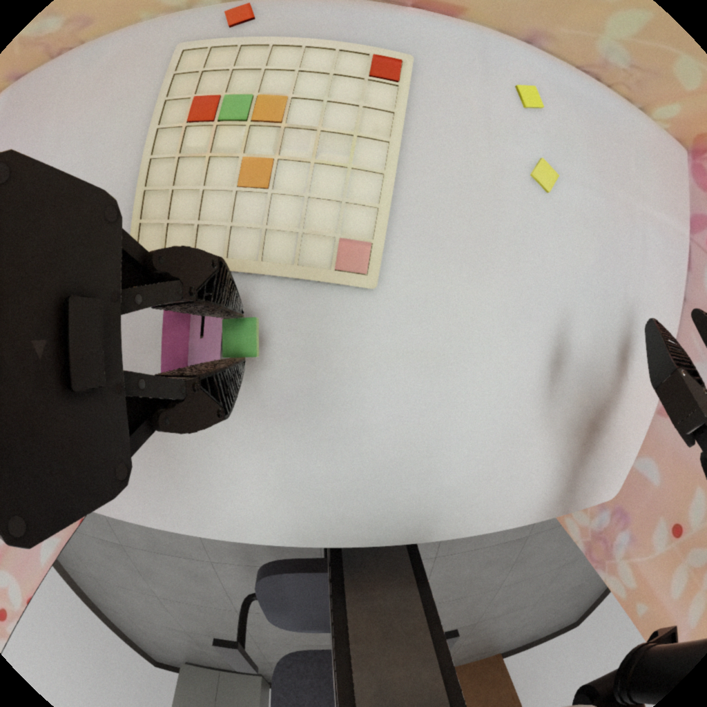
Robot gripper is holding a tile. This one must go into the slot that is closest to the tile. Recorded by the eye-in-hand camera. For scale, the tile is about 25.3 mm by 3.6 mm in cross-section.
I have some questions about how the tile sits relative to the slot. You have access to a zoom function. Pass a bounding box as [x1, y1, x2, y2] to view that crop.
[150, 280, 270, 400]
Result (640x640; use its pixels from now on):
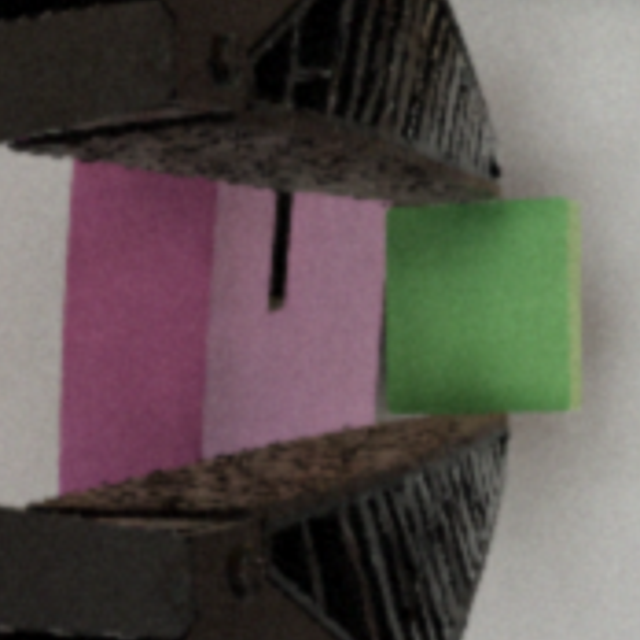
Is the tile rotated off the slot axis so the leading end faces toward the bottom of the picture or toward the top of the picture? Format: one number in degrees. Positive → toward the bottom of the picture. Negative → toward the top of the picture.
9
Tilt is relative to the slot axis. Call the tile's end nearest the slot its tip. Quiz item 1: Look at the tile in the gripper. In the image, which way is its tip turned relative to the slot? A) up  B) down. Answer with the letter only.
B
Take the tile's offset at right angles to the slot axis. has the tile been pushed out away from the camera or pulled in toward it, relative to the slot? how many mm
pulled in toward the camera, 2.3 mm
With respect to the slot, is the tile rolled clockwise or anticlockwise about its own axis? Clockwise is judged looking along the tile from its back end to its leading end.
clockwise
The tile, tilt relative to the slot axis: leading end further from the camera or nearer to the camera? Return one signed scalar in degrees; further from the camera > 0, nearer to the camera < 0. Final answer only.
14
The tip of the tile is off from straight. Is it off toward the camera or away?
away
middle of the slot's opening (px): (285,194)
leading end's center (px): (393,311)
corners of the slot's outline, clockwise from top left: (288,85), (303,85), (284,298), (268,304)
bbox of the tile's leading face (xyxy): [385, 208, 401, 414]
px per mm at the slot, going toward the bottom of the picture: 7.9
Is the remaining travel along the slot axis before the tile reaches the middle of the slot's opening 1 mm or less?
no
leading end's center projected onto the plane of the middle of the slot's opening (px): (266,294)
